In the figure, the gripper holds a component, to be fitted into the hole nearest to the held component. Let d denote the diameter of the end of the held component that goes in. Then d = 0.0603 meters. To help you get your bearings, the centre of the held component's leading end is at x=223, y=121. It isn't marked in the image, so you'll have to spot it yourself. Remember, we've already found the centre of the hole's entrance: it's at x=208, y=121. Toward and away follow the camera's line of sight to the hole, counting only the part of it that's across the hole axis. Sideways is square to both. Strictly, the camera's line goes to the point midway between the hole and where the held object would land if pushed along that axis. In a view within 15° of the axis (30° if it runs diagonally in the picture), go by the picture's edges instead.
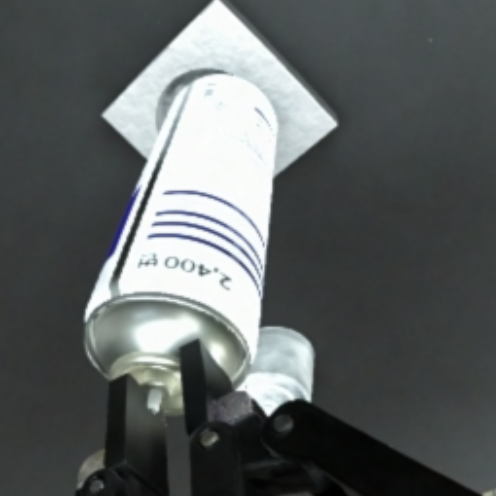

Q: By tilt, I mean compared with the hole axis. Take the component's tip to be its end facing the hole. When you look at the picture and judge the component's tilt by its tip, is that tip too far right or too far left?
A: The tip is too far left.

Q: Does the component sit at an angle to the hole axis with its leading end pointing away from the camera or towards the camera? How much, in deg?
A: 6.9° towards

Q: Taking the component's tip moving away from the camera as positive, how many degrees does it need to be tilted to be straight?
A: 6.9°

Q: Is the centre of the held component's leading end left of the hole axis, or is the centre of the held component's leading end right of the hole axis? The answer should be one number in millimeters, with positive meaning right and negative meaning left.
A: 8

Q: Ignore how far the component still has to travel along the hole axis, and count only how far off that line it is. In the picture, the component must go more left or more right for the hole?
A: More left

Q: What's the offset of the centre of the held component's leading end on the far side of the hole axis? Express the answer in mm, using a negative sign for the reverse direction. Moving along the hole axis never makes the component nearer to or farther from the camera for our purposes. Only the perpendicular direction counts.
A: -9

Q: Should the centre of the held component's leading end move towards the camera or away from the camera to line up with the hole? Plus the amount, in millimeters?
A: 9 mm away
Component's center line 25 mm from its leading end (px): x=217, y=142
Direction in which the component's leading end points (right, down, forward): [0.13, -0.59, 0.80]

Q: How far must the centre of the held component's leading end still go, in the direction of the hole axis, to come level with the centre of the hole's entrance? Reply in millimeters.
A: Hard to tell at this size: roughly 0 to 20 mm. A closer look would help.
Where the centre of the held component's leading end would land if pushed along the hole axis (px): x=226, y=114
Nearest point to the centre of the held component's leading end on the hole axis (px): x=204, y=128
